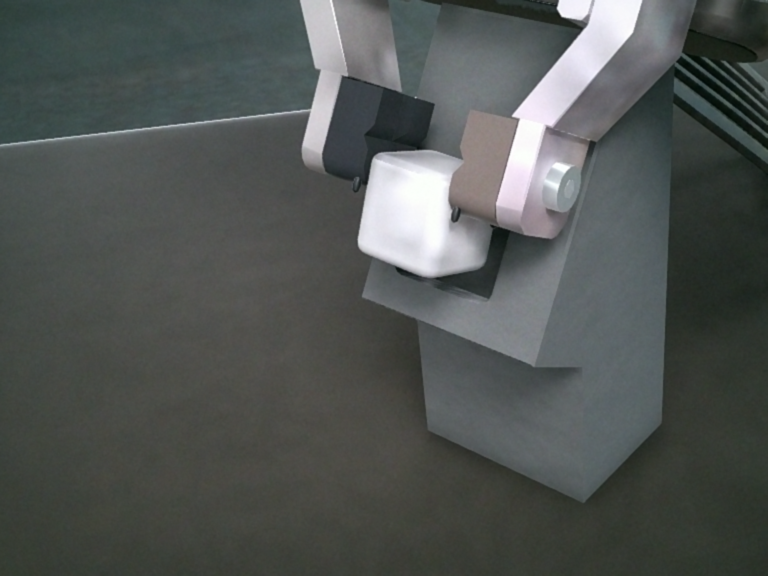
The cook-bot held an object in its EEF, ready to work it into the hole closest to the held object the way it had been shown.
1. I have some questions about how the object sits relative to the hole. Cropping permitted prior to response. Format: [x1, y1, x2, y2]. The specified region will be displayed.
[330, 80, 620, 370]
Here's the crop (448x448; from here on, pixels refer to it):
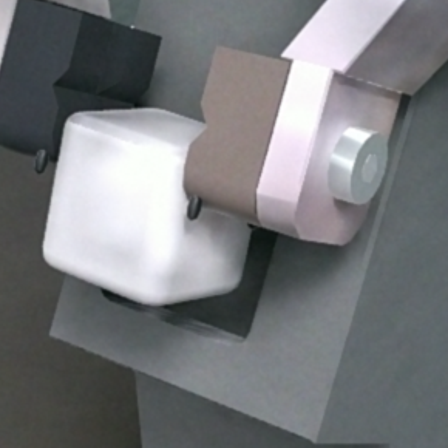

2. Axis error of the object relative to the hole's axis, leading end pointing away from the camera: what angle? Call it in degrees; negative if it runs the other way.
-1.2

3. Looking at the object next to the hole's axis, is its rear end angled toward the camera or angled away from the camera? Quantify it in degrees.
1.2 degrees away

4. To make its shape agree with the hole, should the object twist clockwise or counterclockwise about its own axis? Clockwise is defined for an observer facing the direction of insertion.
Counterclockwise

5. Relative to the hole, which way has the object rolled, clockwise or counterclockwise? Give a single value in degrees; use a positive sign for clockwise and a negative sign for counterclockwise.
1.6

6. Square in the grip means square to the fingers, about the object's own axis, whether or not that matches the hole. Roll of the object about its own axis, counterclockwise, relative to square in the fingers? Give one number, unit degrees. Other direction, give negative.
-1.4

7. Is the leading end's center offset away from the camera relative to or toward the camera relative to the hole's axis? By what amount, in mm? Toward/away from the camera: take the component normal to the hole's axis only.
2 mm toward

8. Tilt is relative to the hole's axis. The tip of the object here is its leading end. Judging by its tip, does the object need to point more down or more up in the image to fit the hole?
down

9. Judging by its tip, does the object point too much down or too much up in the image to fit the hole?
up

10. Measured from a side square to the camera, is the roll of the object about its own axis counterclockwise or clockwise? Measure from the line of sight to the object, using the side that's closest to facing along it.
Clockwise

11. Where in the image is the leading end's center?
(201, 198)

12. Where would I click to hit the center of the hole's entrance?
(193, 230)

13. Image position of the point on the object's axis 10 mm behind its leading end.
(150, 204)

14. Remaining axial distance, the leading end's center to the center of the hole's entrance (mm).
3 mm

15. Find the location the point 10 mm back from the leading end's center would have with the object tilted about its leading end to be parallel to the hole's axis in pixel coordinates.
(153, 189)

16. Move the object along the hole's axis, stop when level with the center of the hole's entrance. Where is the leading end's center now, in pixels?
(215, 200)

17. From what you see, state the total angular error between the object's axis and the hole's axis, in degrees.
10.2
